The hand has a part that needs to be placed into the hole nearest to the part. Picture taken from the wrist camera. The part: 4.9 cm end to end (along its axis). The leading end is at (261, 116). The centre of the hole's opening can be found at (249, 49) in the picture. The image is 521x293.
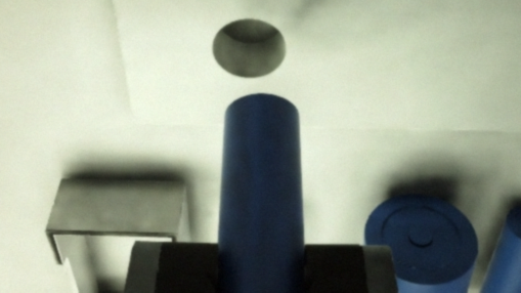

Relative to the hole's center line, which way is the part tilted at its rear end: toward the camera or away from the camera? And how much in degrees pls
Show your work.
Leading end at (261, 116)
30 mm back along its center line: (260, 241)
If it were straight, that would be at (259, 230)
The difference has a component of 12.1 px away from the camera
At about 3.3 px/mm, that's 12.1 / 3.3 = 3.7 mm
Its rear end leans asin(3.7 / 30) = 7° that way, so its leading end points toward the camera
Final answer: Away, 7°
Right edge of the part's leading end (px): (299, 117)
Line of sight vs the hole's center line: 38°
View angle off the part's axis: 51°
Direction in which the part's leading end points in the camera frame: [0.02, -0.76, 0.64]
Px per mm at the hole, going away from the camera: 3.4
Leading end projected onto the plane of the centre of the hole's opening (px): (263, 57)
